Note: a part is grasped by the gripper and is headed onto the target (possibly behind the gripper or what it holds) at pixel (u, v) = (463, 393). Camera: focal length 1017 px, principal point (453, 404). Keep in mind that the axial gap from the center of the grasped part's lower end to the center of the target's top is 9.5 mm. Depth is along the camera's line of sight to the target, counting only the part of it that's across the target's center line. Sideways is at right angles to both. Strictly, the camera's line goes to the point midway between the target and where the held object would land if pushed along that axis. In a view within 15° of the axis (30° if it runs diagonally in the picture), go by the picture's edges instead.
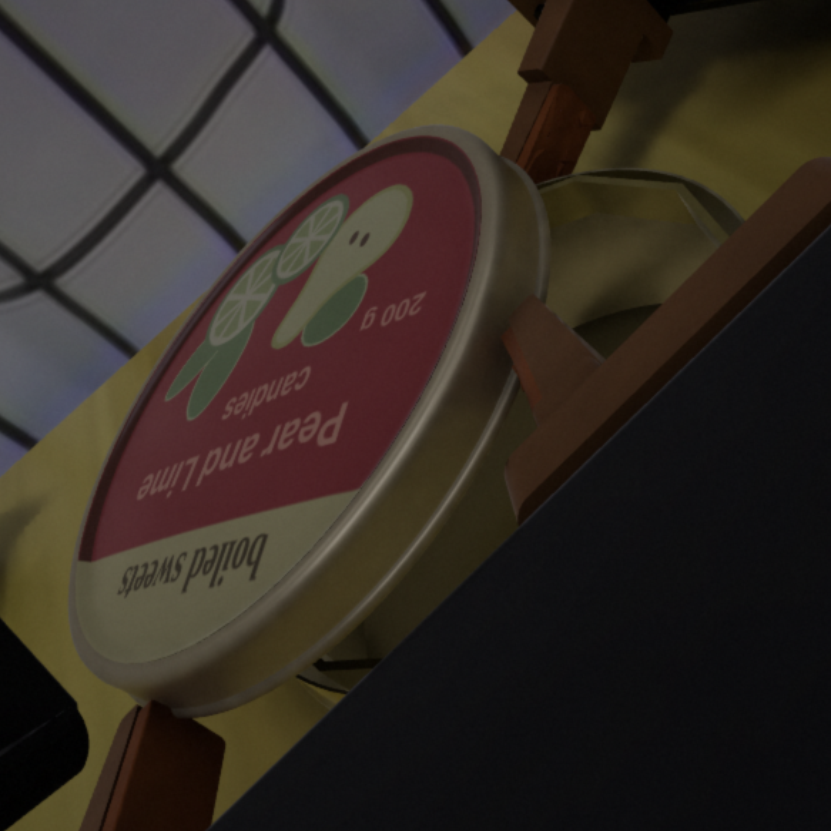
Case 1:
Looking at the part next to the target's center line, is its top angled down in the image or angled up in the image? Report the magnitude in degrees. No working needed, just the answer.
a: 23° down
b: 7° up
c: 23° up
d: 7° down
d
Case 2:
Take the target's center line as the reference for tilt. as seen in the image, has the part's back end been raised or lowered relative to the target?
it's been lowered.
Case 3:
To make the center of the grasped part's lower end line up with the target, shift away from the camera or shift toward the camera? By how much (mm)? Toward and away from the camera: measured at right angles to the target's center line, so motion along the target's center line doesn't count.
14 mm toward
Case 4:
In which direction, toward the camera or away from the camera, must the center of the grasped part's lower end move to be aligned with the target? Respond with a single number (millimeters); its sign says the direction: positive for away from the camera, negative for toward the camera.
-14
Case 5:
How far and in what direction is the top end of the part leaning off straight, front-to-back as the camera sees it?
4° away from the camera
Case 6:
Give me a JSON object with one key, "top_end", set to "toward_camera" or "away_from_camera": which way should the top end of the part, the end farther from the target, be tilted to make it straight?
{"top_end": "toward_camera"}
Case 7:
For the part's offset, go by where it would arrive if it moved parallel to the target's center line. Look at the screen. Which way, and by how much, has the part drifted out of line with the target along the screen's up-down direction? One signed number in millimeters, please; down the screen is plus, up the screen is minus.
+18 mm
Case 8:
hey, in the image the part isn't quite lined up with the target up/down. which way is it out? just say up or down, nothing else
down
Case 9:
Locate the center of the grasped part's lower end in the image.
(307, 409)
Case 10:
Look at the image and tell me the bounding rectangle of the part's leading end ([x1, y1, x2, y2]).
[113, 157, 553, 719]
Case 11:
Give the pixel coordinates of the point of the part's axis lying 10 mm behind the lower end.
(258, 376)
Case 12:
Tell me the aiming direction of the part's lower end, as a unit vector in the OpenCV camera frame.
[0.68, 0.51, 0.52]
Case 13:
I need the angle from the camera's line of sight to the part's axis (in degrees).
65
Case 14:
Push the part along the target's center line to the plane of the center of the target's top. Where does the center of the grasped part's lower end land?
(346, 443)
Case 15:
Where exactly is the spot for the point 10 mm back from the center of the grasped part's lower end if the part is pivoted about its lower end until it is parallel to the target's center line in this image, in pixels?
(264, 371)
